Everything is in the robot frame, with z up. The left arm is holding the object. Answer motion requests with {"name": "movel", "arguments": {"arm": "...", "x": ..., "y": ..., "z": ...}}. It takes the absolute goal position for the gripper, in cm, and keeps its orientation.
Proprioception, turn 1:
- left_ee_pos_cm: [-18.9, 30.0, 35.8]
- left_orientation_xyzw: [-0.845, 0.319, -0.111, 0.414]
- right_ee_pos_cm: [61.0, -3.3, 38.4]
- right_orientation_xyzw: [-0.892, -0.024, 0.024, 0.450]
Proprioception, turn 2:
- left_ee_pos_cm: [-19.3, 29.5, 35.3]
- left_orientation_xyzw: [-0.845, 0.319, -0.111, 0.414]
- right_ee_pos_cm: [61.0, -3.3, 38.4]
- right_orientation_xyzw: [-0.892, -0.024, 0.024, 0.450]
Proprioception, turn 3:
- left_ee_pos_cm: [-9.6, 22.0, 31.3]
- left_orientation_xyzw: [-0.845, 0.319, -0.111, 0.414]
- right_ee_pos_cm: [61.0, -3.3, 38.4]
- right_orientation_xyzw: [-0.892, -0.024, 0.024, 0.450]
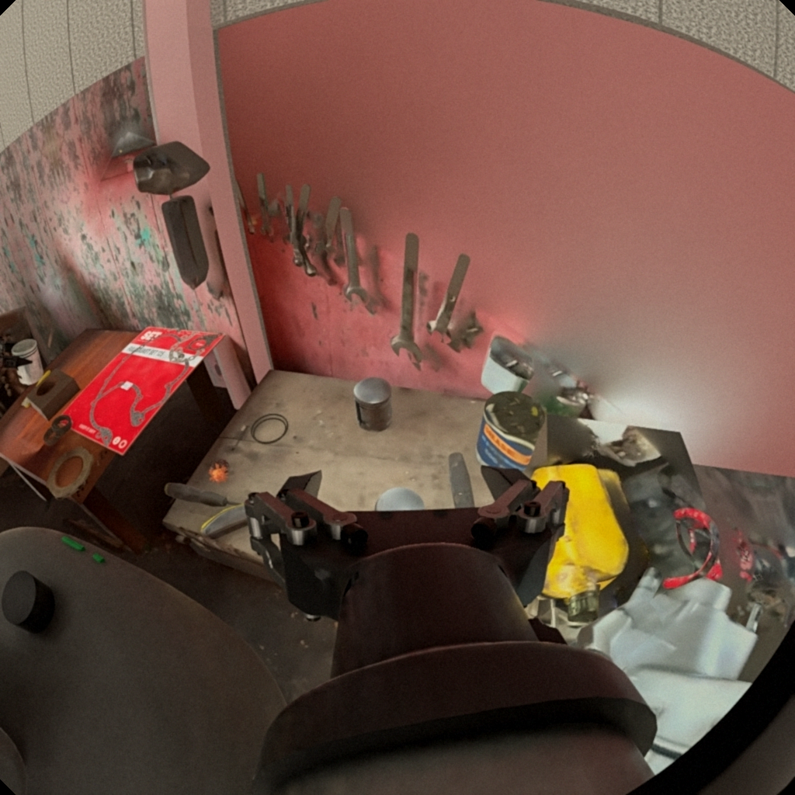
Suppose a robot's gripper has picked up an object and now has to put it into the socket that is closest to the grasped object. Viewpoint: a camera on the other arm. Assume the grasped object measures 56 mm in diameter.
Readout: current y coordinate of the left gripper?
22.0
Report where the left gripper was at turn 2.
[-19.3, 29.5, 35.3]
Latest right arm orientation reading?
[-0.892, -0.024, 0.024, 0.450]
